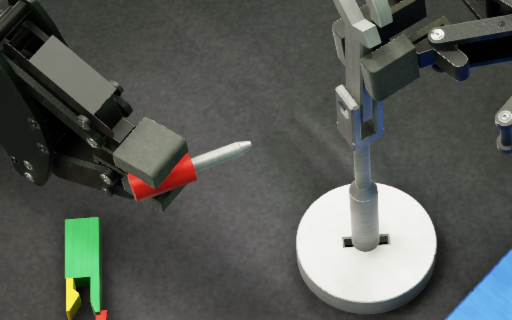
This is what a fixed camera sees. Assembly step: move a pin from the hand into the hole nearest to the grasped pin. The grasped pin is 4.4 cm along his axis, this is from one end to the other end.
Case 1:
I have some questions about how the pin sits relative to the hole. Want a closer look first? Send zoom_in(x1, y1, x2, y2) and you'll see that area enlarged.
zoom_in(160, 30, 440, 310)
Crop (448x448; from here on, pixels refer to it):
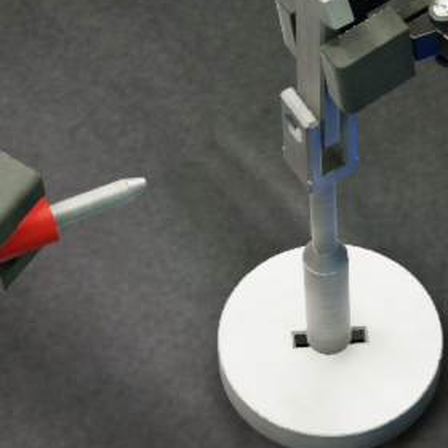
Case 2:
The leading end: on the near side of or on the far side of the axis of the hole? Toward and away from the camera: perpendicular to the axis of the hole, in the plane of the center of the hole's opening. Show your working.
Leading end at (146, 182), hole at (294, 127)
Gap along the axis ≈ 36.7 mm
Pushed straight in, it lands at (293, 107)
Its miss has a component of 8.1 px to the near side
Scale that way ≈ 1.24 px/mm
Offset = 8.1 / 1.24 = 6.5 mm
Final answer: near side
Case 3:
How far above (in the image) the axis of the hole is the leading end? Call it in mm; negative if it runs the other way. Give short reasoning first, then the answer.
Leading end at (146, 182), hole at (294, 127)
Gap along the axis ≈ 36.7 mm
Pushed straight in, it lands at (293, 107)
Its miss has a component of 18.0 px toward the top of the picture
Scale that way ≈ 4.57 px/mm
Offset = 18.0 / 4.57 = 3.9 mm
Final answer: +3.9
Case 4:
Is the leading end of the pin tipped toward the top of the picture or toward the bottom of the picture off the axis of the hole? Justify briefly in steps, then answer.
Leading end at (146, 182)
20 mm back along its center line: (59, 214)
If it were straight, that would be at (64, 224)
The difference has a component of 11.3 px toward the top of the picture
At about 4.68 px/mm, that's 11.3 / 4.68 = 2.4 mm
Its tail end leans asin(2.4 / 20) = 7° that way, so its leading end points toward the bottom of the picture
Final answer: down
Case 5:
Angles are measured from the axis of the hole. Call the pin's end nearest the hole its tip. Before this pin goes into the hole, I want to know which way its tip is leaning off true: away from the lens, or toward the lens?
Toward the lens
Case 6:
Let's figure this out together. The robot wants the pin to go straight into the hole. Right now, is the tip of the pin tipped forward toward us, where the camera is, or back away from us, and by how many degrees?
Forward toward us, 6 degrees.
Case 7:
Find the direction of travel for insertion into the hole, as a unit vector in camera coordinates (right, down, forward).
[0.87, -0.45, 0.21]
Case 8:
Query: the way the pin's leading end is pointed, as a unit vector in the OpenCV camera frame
[0.93, -0.34, 0.12]
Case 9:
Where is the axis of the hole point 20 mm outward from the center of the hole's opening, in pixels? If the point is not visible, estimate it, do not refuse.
(215, 167)
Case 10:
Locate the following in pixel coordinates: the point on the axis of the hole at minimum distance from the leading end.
(148, 201)
